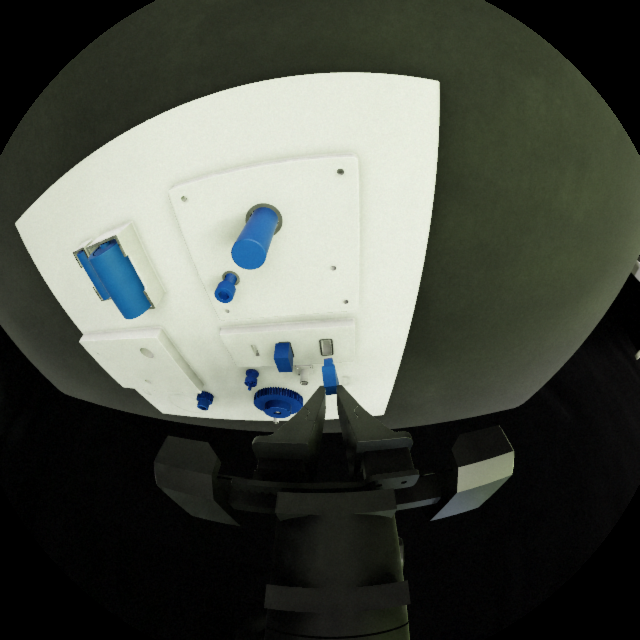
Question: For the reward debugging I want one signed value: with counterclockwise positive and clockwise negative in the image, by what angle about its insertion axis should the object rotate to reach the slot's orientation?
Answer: -7.5°
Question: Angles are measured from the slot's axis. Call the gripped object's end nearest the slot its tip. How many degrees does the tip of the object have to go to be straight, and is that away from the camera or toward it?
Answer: 11.9°, toward the camera
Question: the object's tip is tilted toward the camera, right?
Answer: no
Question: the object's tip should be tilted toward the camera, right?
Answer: yes
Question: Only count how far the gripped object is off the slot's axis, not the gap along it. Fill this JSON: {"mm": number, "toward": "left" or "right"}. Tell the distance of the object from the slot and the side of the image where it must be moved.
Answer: {"mm": 2, "toward": "left"}
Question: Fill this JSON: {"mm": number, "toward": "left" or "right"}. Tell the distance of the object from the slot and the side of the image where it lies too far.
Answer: {"mm": 2, "toward": "right"}
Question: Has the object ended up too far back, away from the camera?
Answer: No
